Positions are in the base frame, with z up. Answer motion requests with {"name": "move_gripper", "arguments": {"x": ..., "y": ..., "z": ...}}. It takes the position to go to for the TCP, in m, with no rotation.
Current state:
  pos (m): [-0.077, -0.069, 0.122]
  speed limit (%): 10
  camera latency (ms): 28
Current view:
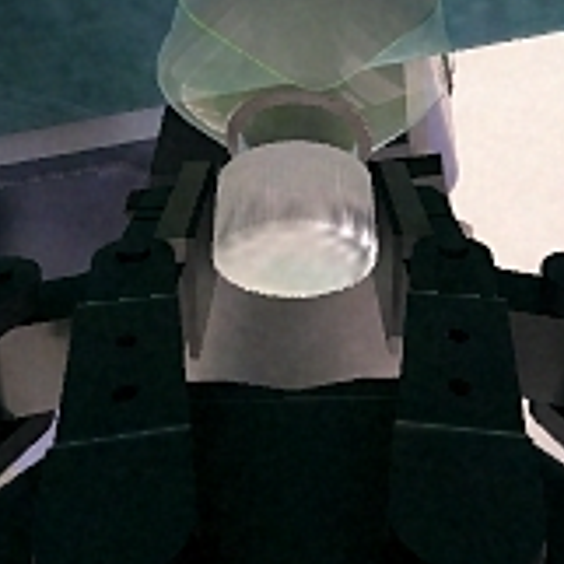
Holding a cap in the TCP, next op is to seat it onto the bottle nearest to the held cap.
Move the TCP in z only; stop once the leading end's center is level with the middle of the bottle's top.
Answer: {"name": "move_gripper", "arguments": {"x": -0.077, "y": -0.069, "z": 0.110}}
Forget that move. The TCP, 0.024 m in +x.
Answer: {"name": "move_gripper", "arguments": {"x": -0.053, "y": -0.069, "z": 0.122}}
